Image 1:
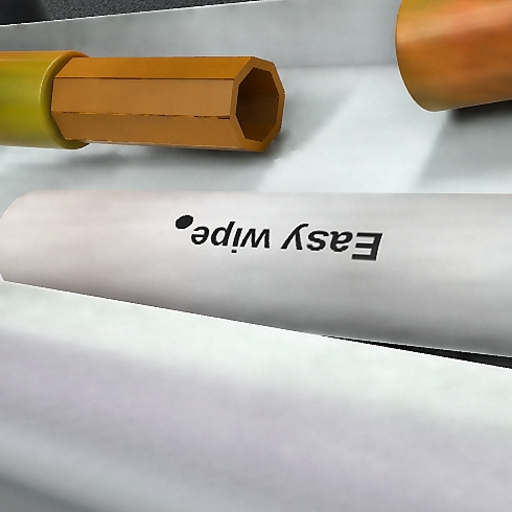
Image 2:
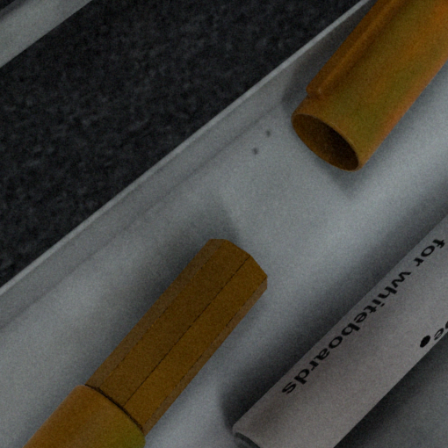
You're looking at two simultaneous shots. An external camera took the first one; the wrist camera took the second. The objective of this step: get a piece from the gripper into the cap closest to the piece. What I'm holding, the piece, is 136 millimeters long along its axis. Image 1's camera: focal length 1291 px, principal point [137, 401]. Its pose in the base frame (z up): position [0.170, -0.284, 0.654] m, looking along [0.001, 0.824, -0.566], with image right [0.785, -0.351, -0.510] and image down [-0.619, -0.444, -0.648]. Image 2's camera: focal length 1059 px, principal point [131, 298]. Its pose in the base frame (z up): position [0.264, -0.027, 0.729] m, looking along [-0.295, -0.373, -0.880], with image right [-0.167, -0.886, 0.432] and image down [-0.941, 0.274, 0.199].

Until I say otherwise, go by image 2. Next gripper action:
Tilt the piece's rear end 9 deg farther from the camera, pivoting on its leading end. Shift the piece 2 mm left and 3 mm closer to the camera. Then push it straight in.
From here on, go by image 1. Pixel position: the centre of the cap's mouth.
[427, 48]
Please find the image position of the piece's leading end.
[257, 105]
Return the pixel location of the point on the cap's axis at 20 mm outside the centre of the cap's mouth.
[301, 72]
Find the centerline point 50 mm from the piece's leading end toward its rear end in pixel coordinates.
[18, 99]
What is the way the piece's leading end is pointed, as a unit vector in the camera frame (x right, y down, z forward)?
[0.75, 0.17, -0.64]
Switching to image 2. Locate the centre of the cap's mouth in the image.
[325, 142]
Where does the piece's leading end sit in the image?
[238, 264]
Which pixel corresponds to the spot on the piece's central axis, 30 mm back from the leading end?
[134, 386]
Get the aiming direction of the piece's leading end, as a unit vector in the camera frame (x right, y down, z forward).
[0.63, -0.72, 0.29]
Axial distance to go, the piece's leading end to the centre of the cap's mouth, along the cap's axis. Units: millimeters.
27 mm
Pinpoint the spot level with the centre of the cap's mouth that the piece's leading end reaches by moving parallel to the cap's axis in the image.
[329, 154]
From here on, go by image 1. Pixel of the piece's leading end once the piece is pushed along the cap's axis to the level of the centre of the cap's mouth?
[423, 76]
